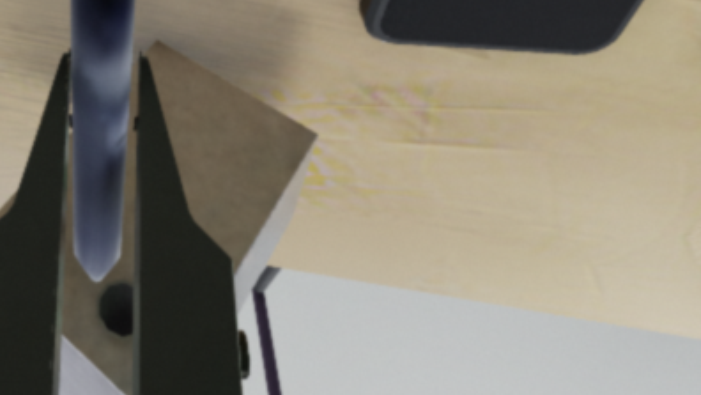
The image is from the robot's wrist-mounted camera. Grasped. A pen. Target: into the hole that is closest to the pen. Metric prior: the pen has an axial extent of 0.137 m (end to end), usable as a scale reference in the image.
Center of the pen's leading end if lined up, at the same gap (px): (125, 267)
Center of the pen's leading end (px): (96, 274)
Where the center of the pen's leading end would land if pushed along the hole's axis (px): (95, 316)
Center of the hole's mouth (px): (123, 308)
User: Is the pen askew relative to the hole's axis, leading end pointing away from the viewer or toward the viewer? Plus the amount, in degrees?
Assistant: Toward, 1 degree
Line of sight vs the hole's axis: 23 degrees
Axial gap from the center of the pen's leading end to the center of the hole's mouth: 22 mm
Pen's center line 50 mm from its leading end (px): (99, 148)
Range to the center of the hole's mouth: 21.2 cm
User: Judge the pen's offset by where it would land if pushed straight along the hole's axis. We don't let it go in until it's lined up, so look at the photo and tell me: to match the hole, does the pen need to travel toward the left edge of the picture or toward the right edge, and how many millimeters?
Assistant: Toward the right edge, 7 mm
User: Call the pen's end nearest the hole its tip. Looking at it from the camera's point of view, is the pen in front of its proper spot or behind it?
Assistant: front
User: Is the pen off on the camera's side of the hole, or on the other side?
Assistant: the camera's side
